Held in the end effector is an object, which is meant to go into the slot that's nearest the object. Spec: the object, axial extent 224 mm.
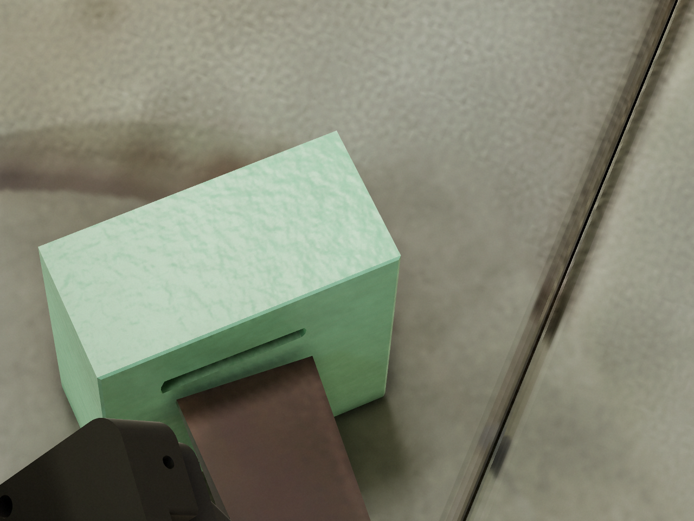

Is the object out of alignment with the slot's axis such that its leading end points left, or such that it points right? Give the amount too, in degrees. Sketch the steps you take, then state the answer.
Leading end at [244, 378]
20 mm back along its center line: [276, 463]
If it were straight, that would be at [282, 459]
The difference has a component of 7.9 px left
At about 4.79 px/mm, that's 7.9 / 4.79 = 1.6 mm
Its rear end leans asin(1.6 / 20) = 5° that way, so its leading end points right
Answer: Right, 5°
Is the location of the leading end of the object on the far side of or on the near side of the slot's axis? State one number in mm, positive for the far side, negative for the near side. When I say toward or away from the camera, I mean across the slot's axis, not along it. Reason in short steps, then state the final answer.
Leading end at [244, 378], slot at [233, 359]
Gap along the axis ≈ 2.5 mm
Pushed straight in, it lands at [239, 368]
Its miss has a component of 11.0 px to the far side
Scale that way ≈ 1.73 px/mm
Offset = 11.0 / 1.73 = 6.4 mm
Answer: +6.4
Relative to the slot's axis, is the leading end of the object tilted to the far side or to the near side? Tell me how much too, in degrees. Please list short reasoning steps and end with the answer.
If it were straight, the object would be seen about 69° from end-on
It's seen about 72° from end-on
Its rear end leans 72 - 69 = 3° to the far side, so its leading end points to the near side
Answer: Near side, 3°
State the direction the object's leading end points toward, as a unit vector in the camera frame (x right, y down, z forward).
[-0.35, -0.87, 0.34]
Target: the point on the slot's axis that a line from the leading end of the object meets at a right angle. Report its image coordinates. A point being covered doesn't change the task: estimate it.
[238, 369]
